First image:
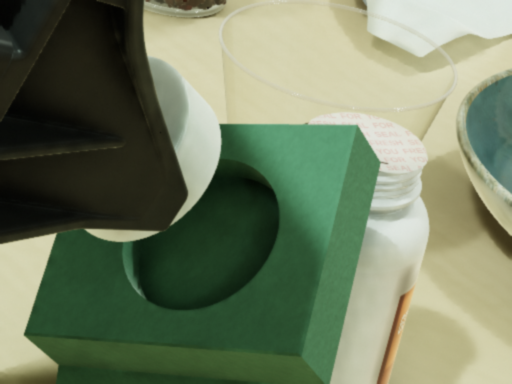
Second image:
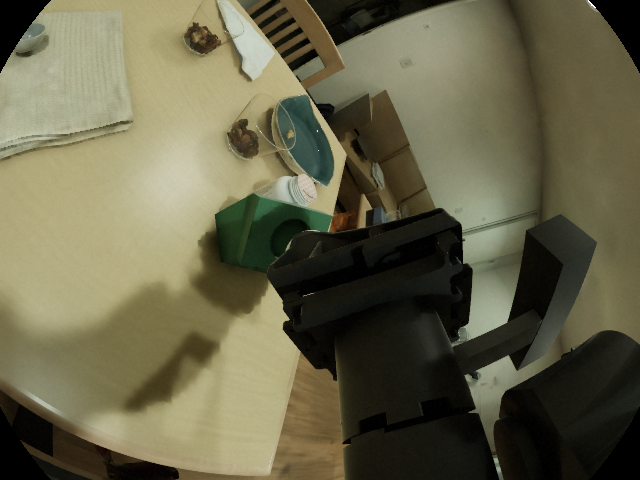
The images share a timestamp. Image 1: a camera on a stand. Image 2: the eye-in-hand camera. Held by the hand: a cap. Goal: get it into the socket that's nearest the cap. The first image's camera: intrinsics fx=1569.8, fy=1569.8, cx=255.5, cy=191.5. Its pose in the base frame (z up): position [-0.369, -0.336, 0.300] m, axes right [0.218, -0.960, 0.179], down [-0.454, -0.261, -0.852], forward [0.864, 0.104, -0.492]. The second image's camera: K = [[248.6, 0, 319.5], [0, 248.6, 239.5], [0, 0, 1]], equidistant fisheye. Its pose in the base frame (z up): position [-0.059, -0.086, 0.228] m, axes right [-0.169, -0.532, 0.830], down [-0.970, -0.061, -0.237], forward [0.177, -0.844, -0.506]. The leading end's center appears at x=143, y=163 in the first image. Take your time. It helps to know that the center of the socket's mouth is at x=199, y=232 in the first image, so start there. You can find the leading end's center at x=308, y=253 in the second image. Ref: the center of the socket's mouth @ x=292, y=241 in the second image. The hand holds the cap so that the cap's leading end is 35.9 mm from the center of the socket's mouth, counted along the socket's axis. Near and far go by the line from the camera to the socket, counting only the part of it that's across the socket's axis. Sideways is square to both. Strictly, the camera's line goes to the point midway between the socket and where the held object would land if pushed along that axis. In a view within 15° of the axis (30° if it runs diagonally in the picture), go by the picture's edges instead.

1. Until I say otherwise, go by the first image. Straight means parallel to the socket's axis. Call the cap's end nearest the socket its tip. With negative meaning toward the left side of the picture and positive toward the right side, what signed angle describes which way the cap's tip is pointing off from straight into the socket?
+3°
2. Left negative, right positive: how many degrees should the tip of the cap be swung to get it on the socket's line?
-3°
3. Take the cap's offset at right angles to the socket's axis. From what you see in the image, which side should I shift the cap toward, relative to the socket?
The left
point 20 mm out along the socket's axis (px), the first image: x=168, y=196
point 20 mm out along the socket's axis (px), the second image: x=300, y=248
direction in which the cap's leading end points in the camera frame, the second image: [-0.42, -0.33, 0.84]
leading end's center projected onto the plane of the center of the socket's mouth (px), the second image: x=292, y=240
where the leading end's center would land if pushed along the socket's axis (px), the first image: x=200, y=230
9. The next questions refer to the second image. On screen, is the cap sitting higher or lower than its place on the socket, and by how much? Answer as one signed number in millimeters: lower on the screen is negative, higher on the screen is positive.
+0.7 mm
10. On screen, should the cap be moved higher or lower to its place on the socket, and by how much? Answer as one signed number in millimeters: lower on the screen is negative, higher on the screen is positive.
-0.7 mm
